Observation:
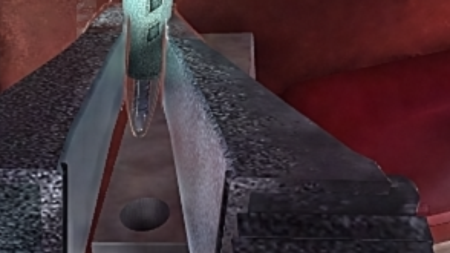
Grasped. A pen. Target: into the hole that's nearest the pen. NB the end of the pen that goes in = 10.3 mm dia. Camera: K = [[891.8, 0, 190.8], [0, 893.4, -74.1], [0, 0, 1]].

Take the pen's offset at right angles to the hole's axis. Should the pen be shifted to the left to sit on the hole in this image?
Yes
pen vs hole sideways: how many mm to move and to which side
0.6 mm, left
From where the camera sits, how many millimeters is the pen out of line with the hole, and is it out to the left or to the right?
0.6 mm, to the right
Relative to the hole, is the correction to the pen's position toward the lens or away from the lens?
Toward the lens
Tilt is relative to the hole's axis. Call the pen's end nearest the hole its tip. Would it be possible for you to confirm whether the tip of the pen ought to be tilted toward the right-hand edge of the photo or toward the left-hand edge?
It ought to be tilted toward the right-hand edge.
